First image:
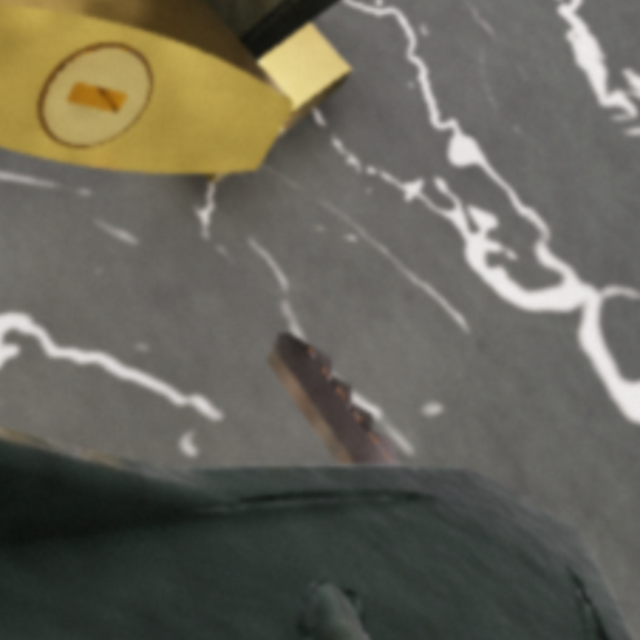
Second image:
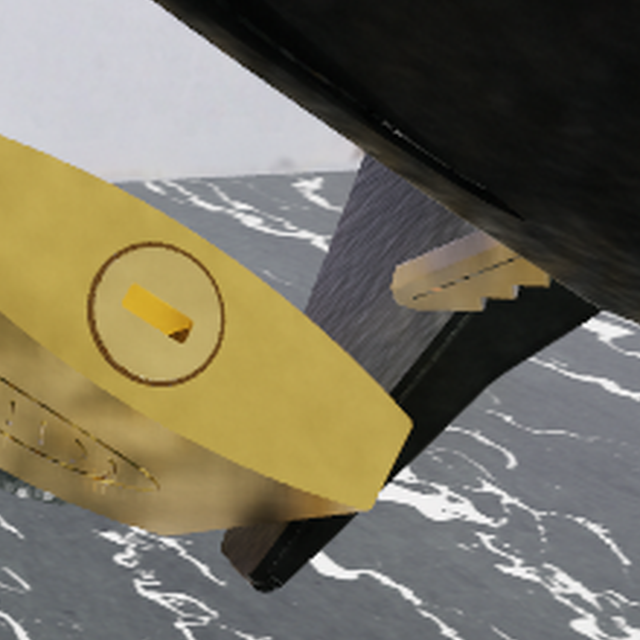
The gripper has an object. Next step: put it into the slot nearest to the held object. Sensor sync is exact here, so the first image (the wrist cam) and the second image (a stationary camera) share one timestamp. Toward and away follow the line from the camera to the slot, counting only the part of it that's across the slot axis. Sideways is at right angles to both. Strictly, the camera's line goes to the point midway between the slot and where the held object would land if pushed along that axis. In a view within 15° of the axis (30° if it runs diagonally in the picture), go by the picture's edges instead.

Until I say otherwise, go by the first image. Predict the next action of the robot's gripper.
Tilt the object's rear end 2.5° to the far side, pivoting on its leading end. Turn it 13.6° clockwise, as seen from its rear end. Shift the object 4 mm to the near side. Then guide it straight in.

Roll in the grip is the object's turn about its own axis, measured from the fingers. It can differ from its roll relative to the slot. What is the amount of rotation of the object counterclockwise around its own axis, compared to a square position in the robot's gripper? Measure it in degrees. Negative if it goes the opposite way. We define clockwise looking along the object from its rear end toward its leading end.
15.0
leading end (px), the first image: (278, 340)
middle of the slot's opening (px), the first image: (97, 97)
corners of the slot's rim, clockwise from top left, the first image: (75, 81), (128, 93), (118, 113), (65, 102)
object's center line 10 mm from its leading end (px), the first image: (334, 416)
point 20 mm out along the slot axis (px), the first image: (192, 223)
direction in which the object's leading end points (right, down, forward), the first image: [-0.49, -0.62, 0.61]
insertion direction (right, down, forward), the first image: [-0.52, -0.63, 0.58]
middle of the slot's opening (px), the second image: (157, 313)
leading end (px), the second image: (406, 293)
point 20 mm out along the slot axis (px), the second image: (279, 267)
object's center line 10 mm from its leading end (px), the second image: (494, 259)
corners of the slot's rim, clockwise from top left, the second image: (132, 281), (196, 321), (183, 346), (119, 305)
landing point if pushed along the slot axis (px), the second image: (182, 363)
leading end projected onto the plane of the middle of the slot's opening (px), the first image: (117, 125)

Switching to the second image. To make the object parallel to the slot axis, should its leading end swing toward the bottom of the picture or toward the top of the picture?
up

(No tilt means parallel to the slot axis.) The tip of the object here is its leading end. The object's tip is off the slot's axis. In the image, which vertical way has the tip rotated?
Down
